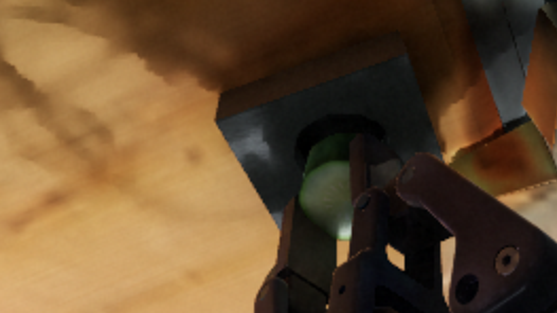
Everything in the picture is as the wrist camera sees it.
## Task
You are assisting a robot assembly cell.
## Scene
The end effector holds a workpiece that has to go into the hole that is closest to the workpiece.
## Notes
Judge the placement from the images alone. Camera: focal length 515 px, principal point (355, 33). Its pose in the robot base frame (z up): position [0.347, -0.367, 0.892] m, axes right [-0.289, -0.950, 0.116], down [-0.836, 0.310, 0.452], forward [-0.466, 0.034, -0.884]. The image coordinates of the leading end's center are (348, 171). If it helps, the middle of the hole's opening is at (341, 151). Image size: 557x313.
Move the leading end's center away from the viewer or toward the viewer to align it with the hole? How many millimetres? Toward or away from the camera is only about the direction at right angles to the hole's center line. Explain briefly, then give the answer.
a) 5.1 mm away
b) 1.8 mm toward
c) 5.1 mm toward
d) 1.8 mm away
Leading end at (348, 171), hole at (341, 151)
Gap along the axis ≈ 6.7 mm
Pushed straight in, it lands at (347, 160)
Its miss has a component of 9.5 px away from the viewer
Scale that way ≈ 1.85 px/mm
Offset = 9.5 / 1.85 = 5.1 mm
So: c
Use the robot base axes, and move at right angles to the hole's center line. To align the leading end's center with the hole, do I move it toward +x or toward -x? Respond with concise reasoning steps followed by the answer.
Move to the right ≈ -1.6 mm, along [-0.19, -0.98, 0.00]
Move away from the viewer ≈ -5.2 mm, along [-0.98, 0.19, 0.00]
x: -1.6 × -0.19 + -5.2 × -0.98 = 5.4 mm
So: +x
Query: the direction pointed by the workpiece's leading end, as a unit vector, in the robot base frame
[-0.21, -0.10, -0.97]
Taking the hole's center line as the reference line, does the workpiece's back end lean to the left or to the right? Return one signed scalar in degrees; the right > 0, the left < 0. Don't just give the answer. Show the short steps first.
Leading end at (348, 171)
10 mm back along its center line: (347, 185)
If it were straight, that would be at (351, 188)
The difference has a component of 3.6 px to the left
At about 2.54 px/mm, that's 3.6 / 2.54 = 1.4 mm
Its back end leans asin(1.4 / 10) = 8° that way, so its leading end points to the right
So: -8
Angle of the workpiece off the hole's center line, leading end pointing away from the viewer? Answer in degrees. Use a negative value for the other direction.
11
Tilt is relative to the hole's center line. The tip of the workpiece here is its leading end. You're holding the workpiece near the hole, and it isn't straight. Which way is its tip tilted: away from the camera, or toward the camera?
away
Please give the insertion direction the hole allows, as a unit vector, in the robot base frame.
[0.00, 0.00, -1.00]
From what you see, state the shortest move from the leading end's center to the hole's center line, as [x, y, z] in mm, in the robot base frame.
[5.4, 0.6, 0.0]
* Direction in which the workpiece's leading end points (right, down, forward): [0.05, -0.30, 0.95]
